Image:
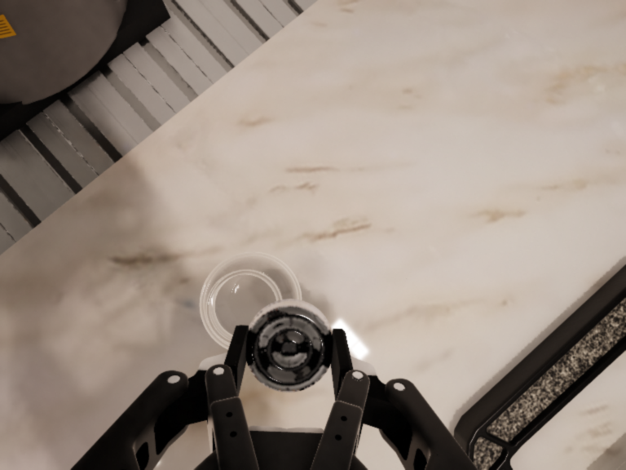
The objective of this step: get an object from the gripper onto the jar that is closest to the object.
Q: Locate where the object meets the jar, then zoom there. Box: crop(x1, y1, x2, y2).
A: crop(200, 180, 470, 450)
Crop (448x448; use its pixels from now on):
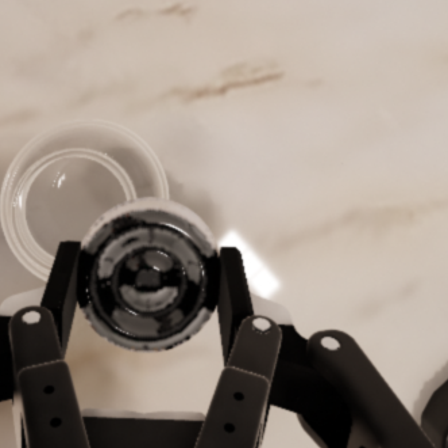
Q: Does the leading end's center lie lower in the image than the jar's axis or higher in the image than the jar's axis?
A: Lower
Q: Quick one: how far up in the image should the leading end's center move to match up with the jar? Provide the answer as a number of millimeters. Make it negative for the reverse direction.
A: +19.2
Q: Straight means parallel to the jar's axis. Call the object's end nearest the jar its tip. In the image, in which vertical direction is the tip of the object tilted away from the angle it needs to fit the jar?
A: Up
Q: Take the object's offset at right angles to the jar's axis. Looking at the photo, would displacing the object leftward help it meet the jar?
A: Yes
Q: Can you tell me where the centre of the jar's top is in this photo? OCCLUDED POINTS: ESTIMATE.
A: [72, 212]
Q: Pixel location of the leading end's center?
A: [149, 267]
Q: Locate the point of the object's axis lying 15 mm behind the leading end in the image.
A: [149, 283]
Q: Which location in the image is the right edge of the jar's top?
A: [135, 212]
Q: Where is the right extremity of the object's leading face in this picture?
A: [220, 266]
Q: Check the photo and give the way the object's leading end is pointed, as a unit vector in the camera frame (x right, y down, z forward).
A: [-0.06, -0.05, 1.00]
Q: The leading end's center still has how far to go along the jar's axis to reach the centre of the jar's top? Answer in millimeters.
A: Can't tell exactly when looking along the axis: about 0 to 23 mm. A look from the side would help.
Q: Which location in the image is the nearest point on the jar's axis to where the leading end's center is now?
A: [69, 215]
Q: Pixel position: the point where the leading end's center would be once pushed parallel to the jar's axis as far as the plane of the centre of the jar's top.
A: [149, 263]
